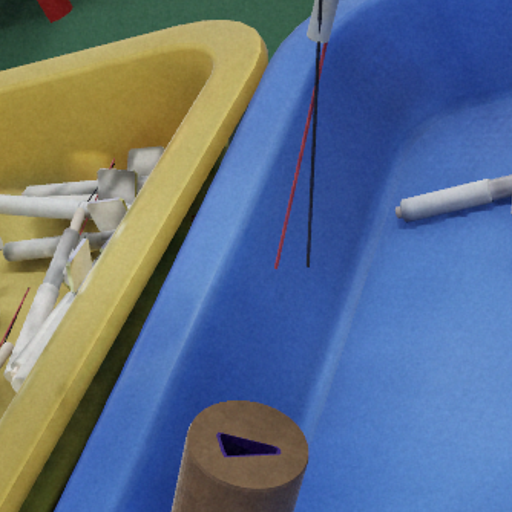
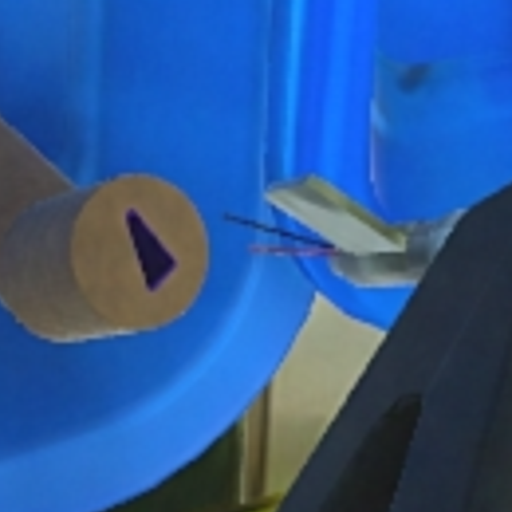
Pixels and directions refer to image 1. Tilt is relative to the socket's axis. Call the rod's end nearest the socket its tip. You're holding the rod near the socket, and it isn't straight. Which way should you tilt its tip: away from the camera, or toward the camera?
away
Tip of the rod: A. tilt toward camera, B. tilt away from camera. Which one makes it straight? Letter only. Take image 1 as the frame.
B
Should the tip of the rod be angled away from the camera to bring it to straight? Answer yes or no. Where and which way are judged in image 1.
yes
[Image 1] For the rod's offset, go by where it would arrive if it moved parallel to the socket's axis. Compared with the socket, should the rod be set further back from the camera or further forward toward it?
Further forward
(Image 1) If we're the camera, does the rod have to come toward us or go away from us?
toward us
